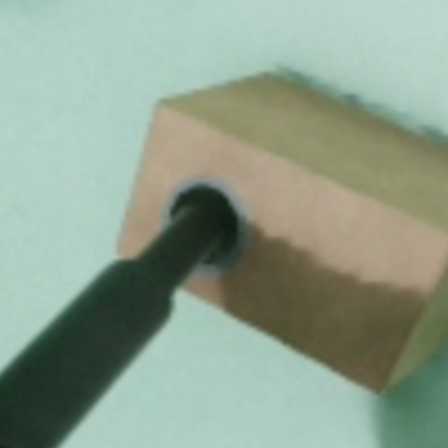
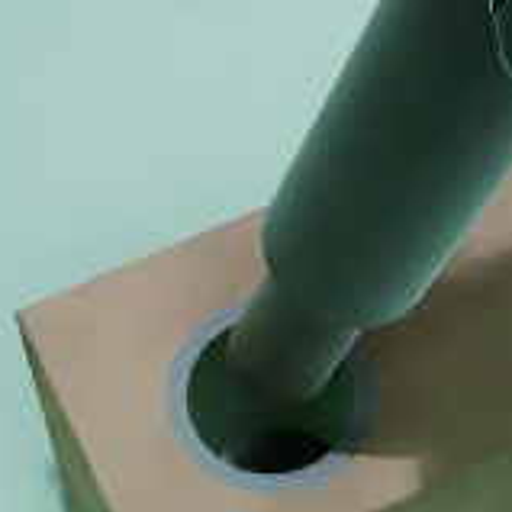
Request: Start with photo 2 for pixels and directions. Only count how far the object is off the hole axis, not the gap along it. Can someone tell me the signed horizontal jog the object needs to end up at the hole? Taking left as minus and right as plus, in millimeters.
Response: -0.6 mm
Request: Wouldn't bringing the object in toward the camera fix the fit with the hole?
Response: Yes
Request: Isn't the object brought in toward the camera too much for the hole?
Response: No
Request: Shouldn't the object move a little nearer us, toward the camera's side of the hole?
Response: Yes
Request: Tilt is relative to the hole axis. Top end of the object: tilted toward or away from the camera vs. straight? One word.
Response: toward
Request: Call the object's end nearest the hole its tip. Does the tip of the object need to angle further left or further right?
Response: Further right
